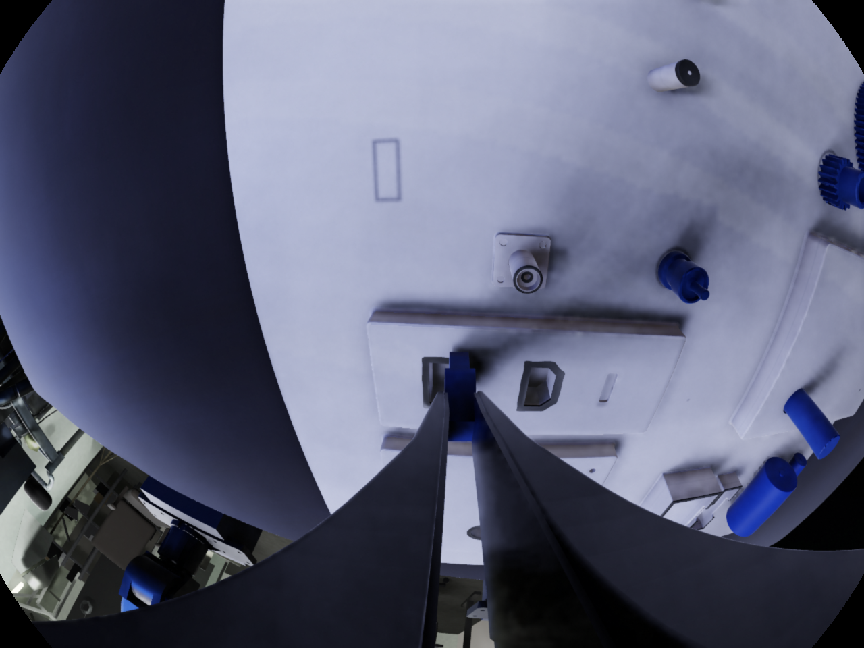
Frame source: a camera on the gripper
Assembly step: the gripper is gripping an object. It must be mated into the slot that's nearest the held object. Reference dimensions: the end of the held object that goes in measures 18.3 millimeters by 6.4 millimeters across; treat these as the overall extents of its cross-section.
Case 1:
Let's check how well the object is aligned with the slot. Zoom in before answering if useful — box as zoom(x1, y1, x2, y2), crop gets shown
zoom(380, 290, 530, 440)
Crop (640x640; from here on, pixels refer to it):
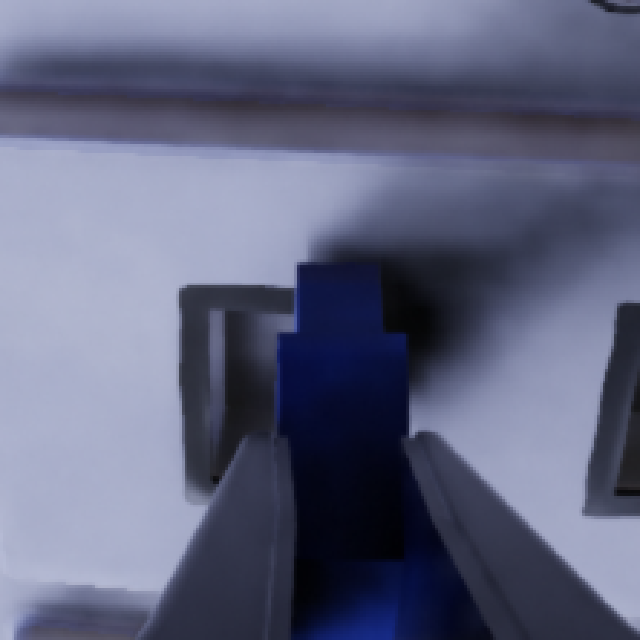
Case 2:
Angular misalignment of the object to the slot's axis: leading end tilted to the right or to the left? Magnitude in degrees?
Left, 5°
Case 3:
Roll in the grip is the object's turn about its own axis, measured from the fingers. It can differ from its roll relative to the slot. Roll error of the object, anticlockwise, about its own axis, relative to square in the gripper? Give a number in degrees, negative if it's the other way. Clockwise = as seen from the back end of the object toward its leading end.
0
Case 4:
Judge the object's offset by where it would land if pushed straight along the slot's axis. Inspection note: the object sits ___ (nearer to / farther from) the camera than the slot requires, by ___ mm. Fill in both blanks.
Nearer to, 7.6 mm
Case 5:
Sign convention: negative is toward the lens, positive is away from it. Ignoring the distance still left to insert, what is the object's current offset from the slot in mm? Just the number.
-7.6
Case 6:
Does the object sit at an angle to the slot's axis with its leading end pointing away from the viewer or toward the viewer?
Toward
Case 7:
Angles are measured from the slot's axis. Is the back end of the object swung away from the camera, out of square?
Yes
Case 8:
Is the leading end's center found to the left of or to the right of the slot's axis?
Right
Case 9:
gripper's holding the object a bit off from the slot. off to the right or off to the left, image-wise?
to the right
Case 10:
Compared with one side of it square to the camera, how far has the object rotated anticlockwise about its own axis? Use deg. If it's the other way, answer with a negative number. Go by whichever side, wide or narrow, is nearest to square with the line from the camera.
-4
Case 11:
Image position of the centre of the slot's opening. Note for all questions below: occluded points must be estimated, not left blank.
(252, 403)
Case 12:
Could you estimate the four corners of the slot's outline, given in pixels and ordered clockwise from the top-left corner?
(206, 309), (299, 314), (293, 489), (209, 483)
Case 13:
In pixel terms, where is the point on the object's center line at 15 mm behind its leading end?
(338, 487)
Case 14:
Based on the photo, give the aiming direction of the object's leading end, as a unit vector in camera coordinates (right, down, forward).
[0.03, -0.56, 0.83]
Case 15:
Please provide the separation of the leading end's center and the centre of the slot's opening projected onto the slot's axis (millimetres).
1.1 mm
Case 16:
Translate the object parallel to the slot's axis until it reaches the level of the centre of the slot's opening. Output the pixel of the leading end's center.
(334, 342)
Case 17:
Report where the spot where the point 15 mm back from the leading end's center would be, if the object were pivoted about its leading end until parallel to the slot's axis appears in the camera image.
(322, 475)
